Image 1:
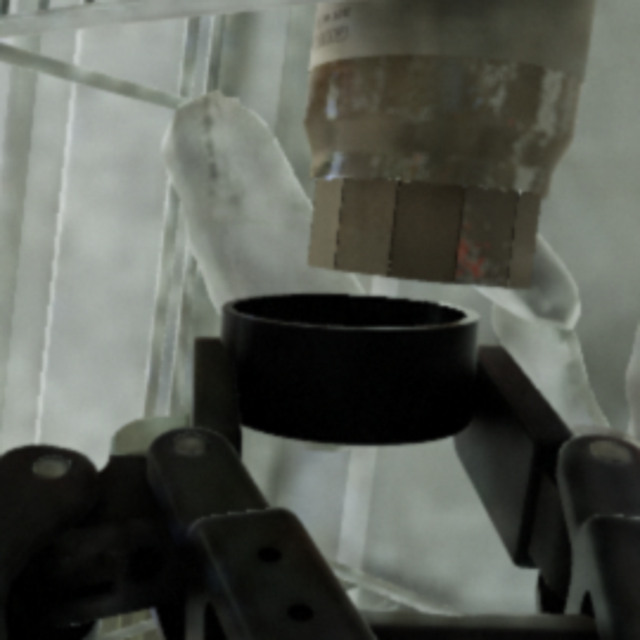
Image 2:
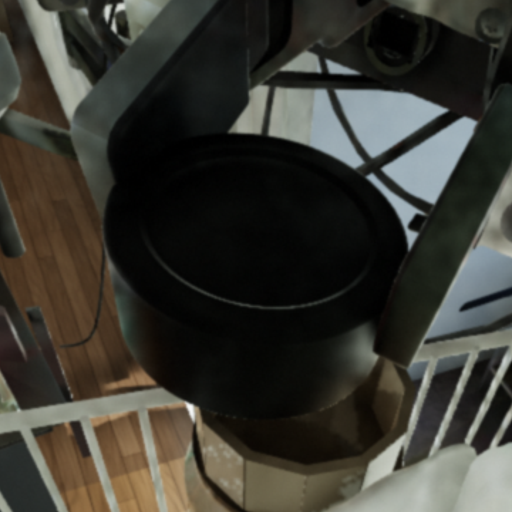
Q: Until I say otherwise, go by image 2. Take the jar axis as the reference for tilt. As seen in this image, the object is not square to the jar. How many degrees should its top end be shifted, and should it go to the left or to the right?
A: 3.7 degrees, to the left

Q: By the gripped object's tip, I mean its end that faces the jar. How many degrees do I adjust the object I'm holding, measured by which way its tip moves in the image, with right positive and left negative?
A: 3.7°

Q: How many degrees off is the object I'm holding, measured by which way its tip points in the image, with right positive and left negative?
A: -3.7°

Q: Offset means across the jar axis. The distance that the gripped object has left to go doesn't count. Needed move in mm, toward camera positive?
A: 8.5 mm

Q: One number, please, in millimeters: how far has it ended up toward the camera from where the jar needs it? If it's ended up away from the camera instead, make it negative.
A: -8.5 mm

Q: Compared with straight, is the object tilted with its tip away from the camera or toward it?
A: It's tilted with its tip away from the camera.

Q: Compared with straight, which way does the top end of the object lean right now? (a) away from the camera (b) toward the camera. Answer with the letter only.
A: b

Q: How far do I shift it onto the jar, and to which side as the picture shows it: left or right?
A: 9.5 mm to the right
